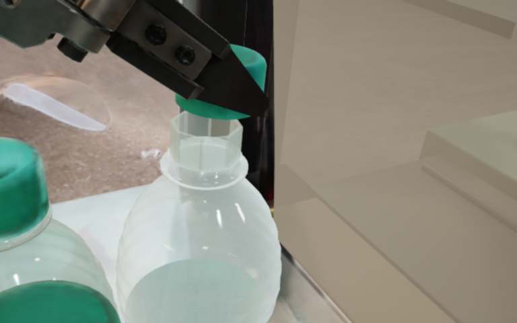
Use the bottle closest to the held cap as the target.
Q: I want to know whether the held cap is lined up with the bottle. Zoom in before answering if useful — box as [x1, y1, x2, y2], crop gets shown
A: [130, 20, 310, 200]
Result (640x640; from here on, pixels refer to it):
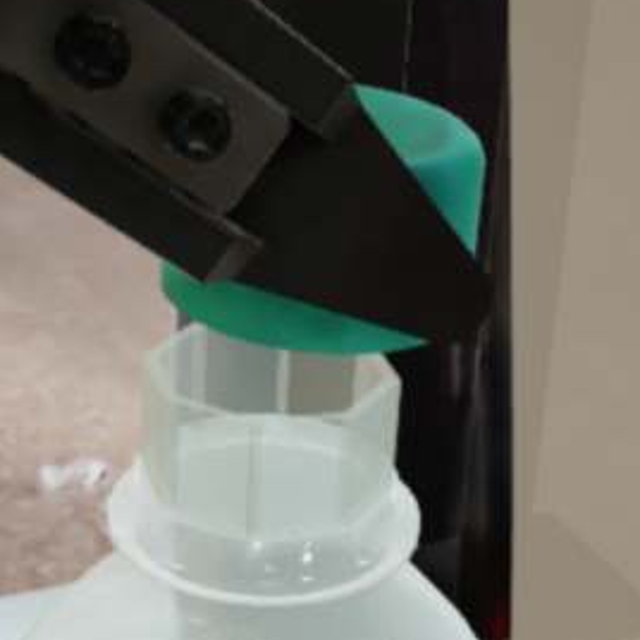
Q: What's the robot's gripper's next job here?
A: Shift the held cap 4 mm to the left and 6 mm toward the viewer. Then push it straight on.
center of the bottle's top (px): [271, 367]
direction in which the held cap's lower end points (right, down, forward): [-0.12, 0.87, 0.48]
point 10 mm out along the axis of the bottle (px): [275, 273]
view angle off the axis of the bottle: 64.2 degrees
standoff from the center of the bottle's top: 5 mm
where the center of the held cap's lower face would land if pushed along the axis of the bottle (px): [311, 342]
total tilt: 1.9 degrees
